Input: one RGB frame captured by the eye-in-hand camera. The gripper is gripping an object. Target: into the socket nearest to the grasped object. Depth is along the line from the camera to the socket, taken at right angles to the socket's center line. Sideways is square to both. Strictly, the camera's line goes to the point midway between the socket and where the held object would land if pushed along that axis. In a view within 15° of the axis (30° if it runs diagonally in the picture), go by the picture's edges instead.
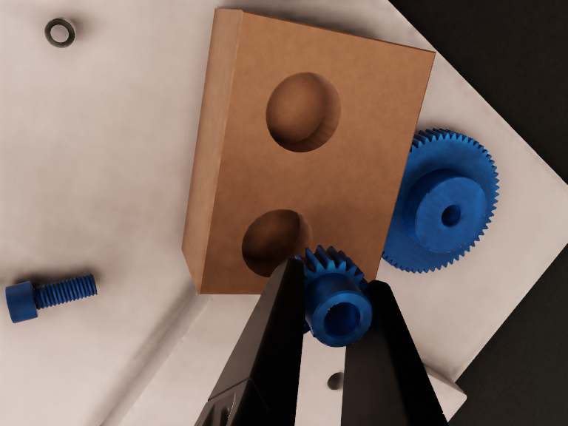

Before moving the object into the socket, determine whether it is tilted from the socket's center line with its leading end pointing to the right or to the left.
right
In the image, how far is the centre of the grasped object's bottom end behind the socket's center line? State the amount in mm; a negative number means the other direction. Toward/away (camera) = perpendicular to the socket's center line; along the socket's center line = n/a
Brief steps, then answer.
Leading end at (317, 282), socket at (278, 244)
Gap along the axis ≈ 31.8 mm
Pushed straight in, it lands at (280, 236)
Its miss has a component of 4.4 px toward the viewer
Scale that way ≈ 2.65 px/mm
Offset = 4.4 / 2.65 = 1.7 mm
Answer: -1.7
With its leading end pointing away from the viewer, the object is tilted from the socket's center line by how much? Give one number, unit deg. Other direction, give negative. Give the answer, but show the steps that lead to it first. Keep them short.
If it were straight, the object would be seen about 37° from end-on
It's seen about 31° from end-on
Its tail end leans 37 - 31 = 6° toward the viewer, so its leading end points away from the viewer
Answer: 6
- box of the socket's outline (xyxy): [241, 209, 312, 277]
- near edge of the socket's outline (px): (257, 217)
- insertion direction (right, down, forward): [-0.32, -0.35, 0.88]
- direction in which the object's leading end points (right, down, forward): [-0.24, -0.31, 0.92]
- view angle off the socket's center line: 31°
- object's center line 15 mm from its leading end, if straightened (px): (340, 310)
